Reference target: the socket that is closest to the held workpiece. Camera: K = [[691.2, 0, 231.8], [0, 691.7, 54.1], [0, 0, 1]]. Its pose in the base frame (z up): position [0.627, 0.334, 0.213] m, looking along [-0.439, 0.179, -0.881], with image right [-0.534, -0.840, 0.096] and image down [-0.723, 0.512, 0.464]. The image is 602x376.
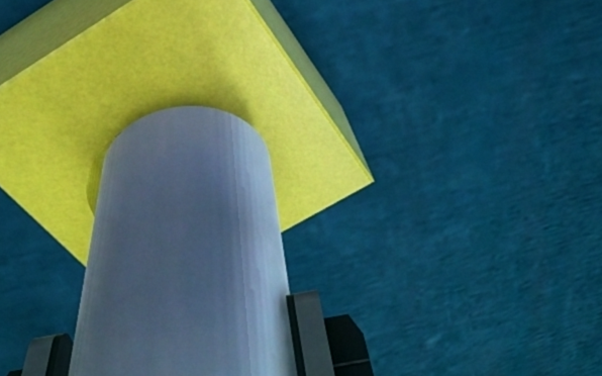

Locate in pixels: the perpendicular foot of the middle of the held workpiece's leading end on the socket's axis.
(173, 210)

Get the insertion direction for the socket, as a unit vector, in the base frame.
[0.00, 0.00, -1.00]

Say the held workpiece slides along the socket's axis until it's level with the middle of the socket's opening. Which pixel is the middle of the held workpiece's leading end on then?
(185, 149)

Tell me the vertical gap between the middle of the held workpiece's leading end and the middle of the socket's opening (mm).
11 mm

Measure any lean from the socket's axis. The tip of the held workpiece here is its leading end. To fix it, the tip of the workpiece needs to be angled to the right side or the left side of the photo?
It needs to be angled to the left side.

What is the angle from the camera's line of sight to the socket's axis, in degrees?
38 deg

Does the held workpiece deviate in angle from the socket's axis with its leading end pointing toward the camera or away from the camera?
Toward

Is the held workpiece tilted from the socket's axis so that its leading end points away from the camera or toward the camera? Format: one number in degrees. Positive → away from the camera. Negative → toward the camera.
-4

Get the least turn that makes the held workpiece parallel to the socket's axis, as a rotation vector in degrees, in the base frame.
[4, 2, 0]

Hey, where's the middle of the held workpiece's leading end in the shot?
(186, 172)

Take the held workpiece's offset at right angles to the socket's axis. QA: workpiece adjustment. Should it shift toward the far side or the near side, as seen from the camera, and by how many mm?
Far side, 13 mm

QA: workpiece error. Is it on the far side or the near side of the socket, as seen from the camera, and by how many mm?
Near side, 13 mm

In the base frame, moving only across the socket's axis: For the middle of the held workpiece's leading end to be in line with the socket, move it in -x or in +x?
-x

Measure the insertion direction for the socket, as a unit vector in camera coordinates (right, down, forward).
[-0.10, -0.46, 0.88]

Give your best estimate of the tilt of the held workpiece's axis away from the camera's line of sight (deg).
41 deg

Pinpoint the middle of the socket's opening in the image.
(172, 186)

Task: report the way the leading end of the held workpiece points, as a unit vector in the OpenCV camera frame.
[-0.05, -0.53, 0.85]
